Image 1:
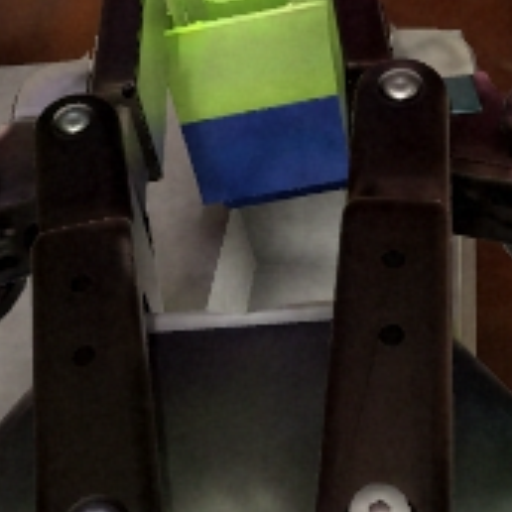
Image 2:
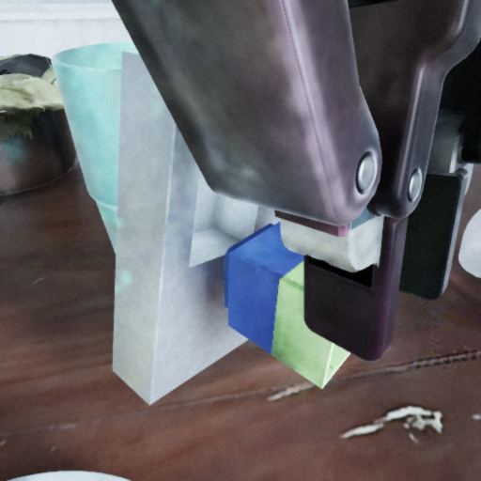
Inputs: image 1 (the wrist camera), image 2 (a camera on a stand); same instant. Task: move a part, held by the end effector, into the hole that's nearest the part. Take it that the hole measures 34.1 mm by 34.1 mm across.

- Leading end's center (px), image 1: (285, 155)
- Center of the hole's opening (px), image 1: (305, 255)
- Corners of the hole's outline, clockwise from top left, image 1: (234, 195), (401, 188), (391, 328), (201, 328)
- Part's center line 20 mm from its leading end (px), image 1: (265, 75)
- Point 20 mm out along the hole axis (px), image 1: (284, 175)
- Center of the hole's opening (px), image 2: (229, 211)
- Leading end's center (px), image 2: (248, 265)
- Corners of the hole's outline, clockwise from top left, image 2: (200, 167), (266, 160), (251, 245), (188, 268)
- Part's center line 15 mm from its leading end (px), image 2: (281, 283)
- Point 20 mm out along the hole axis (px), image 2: (276, 231)
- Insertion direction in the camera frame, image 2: [-0.76, -0.36, 0.54]
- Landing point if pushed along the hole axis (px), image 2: (230, 256)
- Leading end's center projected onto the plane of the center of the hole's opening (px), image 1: (293, 188)
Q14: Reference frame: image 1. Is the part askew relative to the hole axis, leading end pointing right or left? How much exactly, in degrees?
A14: 1° left
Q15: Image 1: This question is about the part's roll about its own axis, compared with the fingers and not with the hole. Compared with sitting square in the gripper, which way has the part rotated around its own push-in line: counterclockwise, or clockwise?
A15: It has rotated counterclockwise, by 2 degrees.
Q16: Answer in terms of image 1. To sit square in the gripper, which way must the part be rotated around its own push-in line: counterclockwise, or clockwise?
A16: It must be rotated clockwise, by 2 degrees.
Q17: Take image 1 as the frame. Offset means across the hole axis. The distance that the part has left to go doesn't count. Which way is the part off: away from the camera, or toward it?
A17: away
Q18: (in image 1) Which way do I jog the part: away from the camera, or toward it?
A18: toward
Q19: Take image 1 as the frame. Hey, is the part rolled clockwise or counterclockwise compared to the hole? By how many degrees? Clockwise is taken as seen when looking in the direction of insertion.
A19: 12° counterclockwise
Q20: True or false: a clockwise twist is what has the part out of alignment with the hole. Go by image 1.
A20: False
